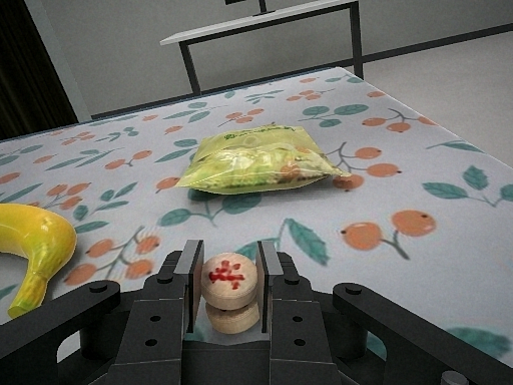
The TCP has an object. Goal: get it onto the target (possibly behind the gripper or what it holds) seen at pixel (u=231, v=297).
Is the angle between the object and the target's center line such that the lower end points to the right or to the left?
Left
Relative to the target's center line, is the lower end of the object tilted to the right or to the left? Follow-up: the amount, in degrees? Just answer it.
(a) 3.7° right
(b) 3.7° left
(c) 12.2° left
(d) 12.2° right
c
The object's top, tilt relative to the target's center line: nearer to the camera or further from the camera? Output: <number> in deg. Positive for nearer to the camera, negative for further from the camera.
+11.3
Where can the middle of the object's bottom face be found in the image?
(229, 287)
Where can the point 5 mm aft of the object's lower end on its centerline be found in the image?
(229, 279)
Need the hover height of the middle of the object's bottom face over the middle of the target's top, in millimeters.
6
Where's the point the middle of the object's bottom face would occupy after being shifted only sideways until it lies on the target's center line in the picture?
(228, 287)
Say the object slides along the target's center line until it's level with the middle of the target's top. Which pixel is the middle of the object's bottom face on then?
(232, 297)
